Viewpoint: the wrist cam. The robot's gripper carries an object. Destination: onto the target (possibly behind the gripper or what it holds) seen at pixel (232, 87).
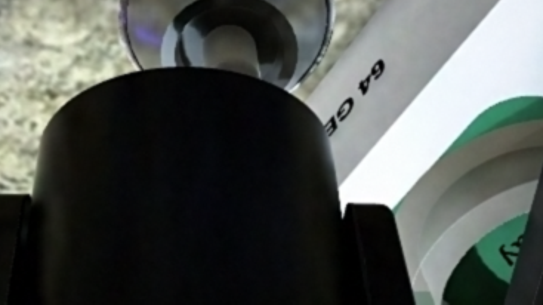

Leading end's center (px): (184, 164)
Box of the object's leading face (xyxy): [39, 64, 331, 241]
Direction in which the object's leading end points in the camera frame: [0.02, -0.71, 0.70]
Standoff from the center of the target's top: 27.5 mm
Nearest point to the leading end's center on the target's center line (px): (238, 164)
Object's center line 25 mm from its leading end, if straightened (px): (183, 259)
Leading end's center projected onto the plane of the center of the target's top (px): (185, 86)
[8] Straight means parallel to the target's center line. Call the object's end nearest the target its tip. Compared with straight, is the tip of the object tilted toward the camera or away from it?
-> The tip is tilted 19° toward the camera.
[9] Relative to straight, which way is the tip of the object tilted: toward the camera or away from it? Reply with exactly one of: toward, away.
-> toward
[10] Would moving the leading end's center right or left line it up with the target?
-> Right
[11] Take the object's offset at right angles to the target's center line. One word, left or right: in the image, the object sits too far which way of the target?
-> left
